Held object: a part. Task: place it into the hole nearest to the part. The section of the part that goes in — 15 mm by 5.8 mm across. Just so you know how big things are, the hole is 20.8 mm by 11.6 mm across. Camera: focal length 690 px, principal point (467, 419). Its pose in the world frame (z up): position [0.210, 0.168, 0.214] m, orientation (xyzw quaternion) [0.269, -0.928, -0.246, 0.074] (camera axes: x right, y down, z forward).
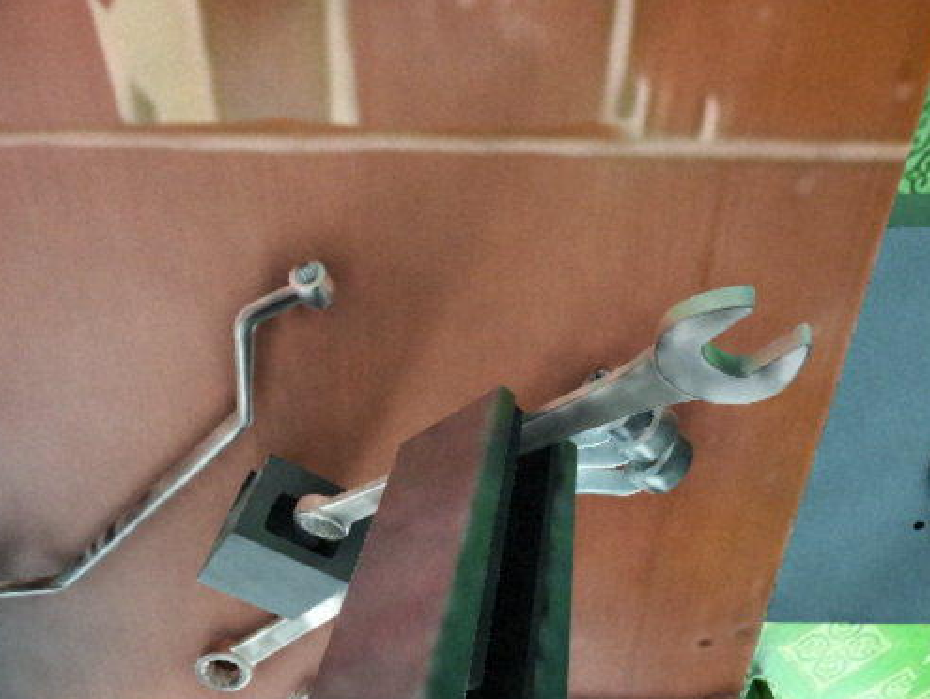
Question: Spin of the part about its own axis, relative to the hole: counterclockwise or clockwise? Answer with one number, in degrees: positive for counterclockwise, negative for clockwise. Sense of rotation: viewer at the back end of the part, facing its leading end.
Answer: 1.2
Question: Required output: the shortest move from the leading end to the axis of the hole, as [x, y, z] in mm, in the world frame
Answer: [0.1, 0.1, 0.2]
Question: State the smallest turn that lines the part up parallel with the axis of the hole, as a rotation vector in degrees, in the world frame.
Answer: [-2, 6, 11]
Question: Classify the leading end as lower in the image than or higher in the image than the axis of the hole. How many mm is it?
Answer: Higher, 0.1 mm
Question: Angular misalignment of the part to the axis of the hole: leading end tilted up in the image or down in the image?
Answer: Up
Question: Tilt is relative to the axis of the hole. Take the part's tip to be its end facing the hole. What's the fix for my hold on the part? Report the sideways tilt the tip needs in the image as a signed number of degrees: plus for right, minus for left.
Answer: 13.1°
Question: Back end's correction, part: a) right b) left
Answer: b
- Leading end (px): (308, 523)
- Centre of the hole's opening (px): (306, 525)
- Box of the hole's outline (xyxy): [261, 490, 348, 561]
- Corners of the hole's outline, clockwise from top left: (279, 490), (348, 523), (333, 561), (261, 528)
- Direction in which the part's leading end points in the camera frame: [-0.66, 0.31, 0.68]
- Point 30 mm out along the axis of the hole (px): (343, 490)
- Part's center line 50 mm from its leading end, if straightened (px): (377, 457)
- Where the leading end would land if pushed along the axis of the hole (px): (307, 525)
